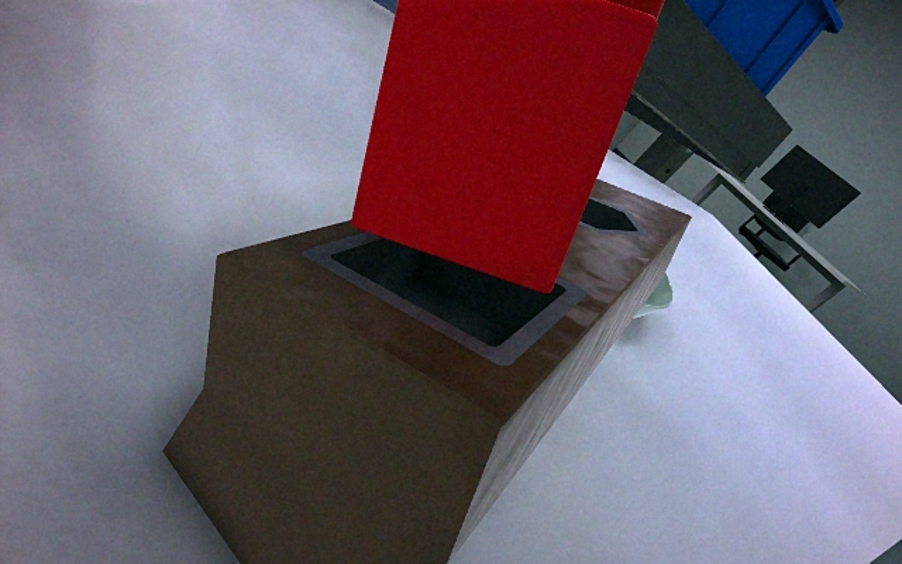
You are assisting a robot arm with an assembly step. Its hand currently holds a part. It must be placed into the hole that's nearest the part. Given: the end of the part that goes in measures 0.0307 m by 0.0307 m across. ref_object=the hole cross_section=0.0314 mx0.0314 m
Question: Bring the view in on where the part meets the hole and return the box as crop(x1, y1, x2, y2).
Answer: crop(250, 0, 780, 530)
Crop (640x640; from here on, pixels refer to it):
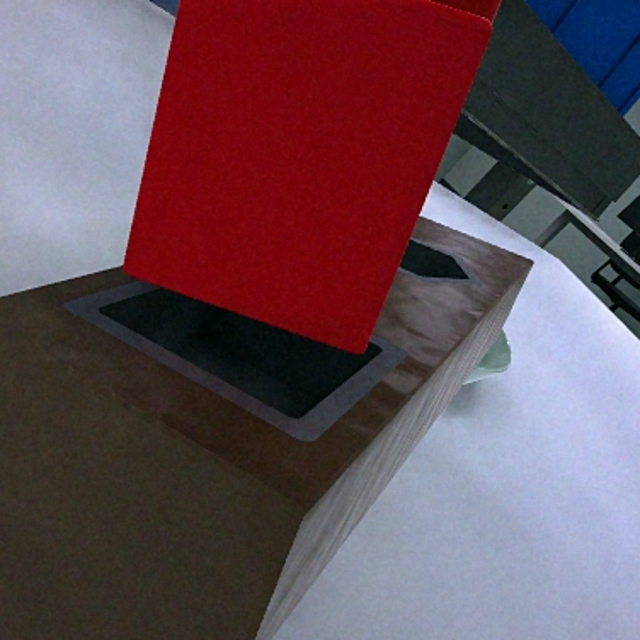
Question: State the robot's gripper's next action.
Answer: Roll the part 18.6° clockwise, as seen from its rear end. Shift the part 0.6 mm right. Then guide it straight in.
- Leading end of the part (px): (262, 276)
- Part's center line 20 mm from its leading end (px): (307, 132)
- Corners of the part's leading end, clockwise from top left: (118, 273), (189, 217), (372, 279), (363, 358)
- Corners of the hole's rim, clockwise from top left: (93, 309), (218, 269), (385, 349), (296, 421)
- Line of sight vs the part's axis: 70.5°
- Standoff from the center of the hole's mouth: 8.2 mm
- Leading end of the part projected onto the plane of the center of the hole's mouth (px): (246, 329)
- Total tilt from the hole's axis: 0.3°
